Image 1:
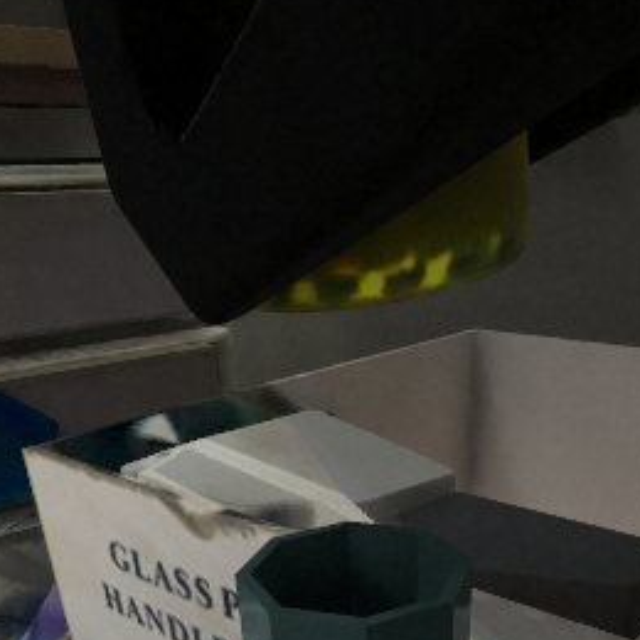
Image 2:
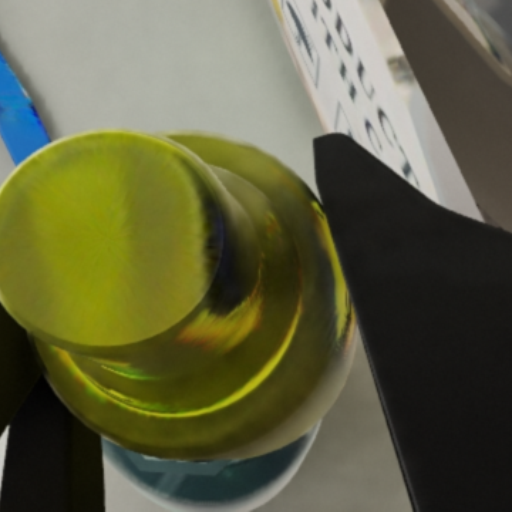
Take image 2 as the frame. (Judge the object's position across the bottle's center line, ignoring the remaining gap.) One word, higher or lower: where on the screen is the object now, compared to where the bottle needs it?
higher

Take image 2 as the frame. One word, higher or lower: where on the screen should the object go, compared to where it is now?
lower

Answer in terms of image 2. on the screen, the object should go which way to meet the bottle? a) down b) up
a

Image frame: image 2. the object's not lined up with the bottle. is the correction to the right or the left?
to the left

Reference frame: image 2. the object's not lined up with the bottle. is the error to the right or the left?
to the right

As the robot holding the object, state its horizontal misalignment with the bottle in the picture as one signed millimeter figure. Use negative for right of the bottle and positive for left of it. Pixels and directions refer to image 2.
-5.2 mm

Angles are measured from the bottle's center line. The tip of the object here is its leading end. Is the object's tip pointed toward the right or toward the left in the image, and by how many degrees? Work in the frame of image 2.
Toward the right, 8.2°

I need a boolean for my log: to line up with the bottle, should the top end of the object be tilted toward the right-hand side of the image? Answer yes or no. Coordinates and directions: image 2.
yes

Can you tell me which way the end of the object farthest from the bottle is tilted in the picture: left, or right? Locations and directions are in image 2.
Left
